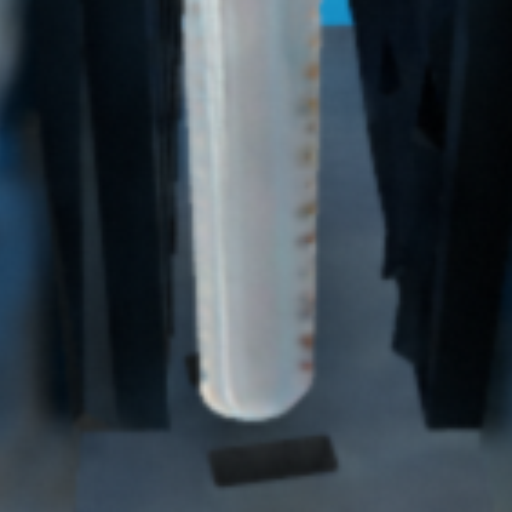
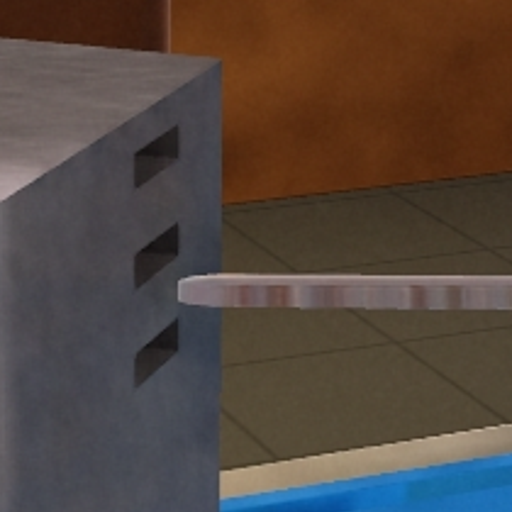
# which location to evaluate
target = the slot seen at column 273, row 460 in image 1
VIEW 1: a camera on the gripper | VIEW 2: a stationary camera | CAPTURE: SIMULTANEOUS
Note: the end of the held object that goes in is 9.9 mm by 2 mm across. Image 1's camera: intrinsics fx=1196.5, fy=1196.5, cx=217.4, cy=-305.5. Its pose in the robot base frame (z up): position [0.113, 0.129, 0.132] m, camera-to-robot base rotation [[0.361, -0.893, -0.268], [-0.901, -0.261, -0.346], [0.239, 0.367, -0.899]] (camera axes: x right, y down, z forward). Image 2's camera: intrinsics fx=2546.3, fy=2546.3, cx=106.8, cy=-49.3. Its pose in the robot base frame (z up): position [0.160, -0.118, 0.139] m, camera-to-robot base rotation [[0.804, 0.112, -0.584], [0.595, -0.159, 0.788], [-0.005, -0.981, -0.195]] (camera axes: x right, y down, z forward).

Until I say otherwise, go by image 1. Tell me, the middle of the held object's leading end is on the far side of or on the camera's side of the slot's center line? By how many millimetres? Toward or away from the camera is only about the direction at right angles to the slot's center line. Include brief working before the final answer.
Image 1: leading end at (252, 411), slot at (273, 460)
Image 2: leading end at (179, 289), slot at (157, 255)
Let g be the gap along the axis, d the offset away from image 1's camera, and s the offset to the right in image 1
s ≈ -2.7 mm
In image 1 it looks 3.1 mm out along the axis: 0.62 g + 0.78 d + 0.01 s = 3.1
In image 2 it looks 2.4 mm out along the axis: 0.94 g - 0.04 d - 0.35 s = 2.4
Solving: g = 1.7 mm, d = 2.7 mm
Answer: Far side, 2.7 mm
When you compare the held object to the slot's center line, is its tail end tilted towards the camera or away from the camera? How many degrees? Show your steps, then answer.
If it were straight, the held object would be seen about 40° from end-on
It's seen about 33° from end-on
Its tail end leans 40 - 33 = 7° towards the camera, so its leading end points away from the camera
Answer: Towards, 7°
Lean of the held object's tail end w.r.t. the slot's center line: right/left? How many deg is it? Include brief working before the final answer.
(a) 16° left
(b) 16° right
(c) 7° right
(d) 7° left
Leading end at (252, 411)
30 mm back along its center line: (249, 169)
If it were straight, that would be at (306, 143)
The difference has a component of 48.5 px left
At about 12.61 px/mm, that's 48.5 / 12.61 = 3.8 mm
Its tail end leans asin(3.8 / 30) = 7° that way, so its leading end points right
Answer: d
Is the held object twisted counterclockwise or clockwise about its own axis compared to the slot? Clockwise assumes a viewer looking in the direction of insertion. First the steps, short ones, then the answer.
Across its leading end, its midline runs from (215, 413) to (290, 409)
Matched to the slot, that would run from (216, 420) to (288, 402)
So it's rolled about 11° clockwise
Answer: Clockwise
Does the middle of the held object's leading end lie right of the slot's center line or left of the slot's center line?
Left
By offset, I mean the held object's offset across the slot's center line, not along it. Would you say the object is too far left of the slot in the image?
Yes
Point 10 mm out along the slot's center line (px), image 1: (291, 377)
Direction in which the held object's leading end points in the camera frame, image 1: [0.02, 0.90, 0.44]
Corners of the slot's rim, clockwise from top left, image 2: (134, 255), (178, 220), (178, 255), (134, 290)
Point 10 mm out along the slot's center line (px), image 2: (257, 267)
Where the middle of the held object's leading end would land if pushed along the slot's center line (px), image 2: (161, 287)
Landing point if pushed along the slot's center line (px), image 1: (250, 425)
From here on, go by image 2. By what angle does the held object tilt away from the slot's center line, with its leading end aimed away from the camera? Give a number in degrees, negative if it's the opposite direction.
-8
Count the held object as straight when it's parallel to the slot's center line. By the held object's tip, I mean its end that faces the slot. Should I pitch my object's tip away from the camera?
Yes.
